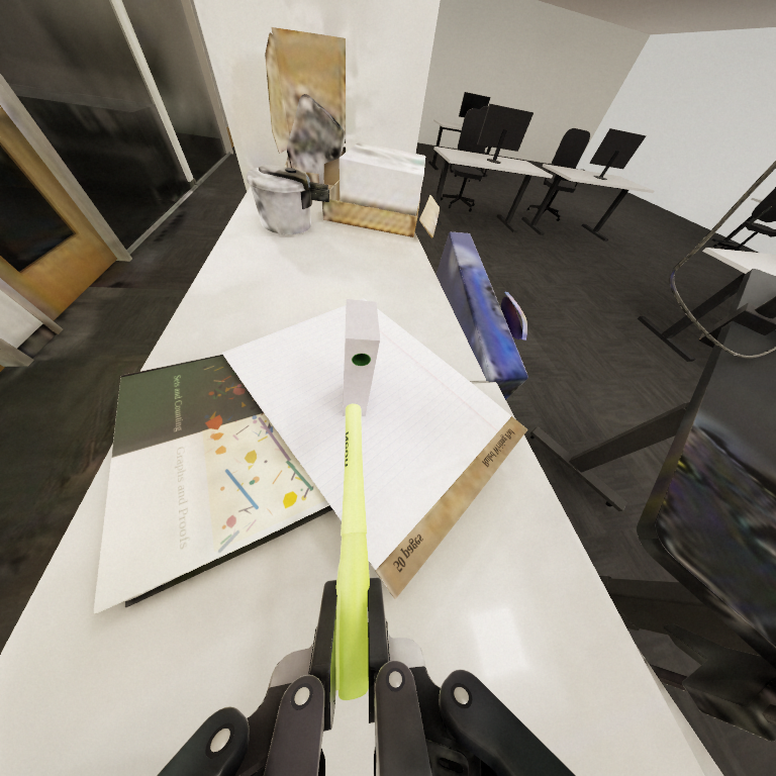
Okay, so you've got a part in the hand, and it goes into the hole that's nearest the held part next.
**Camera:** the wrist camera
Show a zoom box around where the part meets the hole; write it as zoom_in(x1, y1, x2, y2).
zoom_in(280, 300, 440, 460)
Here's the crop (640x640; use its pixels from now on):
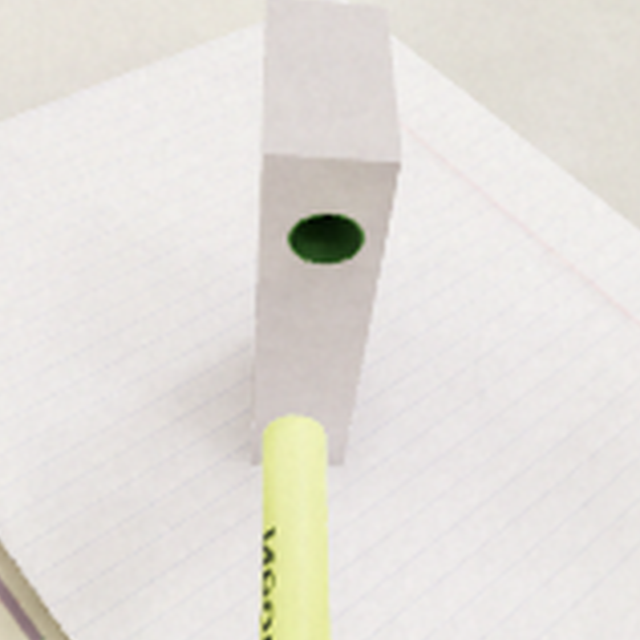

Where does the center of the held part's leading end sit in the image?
(294, 426)

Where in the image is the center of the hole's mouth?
(326, 239)

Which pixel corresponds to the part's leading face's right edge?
(324, 426)

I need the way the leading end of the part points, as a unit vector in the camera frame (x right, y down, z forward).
[-0.08, -0.80, 0.59]

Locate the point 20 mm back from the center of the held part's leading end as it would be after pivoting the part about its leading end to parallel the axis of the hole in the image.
(294, 532)

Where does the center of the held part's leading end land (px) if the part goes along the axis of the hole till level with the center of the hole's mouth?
(293, 264)

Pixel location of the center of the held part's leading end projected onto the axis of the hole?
(331, 403)

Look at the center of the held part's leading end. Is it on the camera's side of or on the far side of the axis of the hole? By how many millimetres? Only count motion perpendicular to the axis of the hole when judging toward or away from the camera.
7.1 mm to the far side

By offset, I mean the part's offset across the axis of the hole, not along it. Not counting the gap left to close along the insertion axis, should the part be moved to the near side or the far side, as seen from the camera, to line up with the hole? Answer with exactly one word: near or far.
near
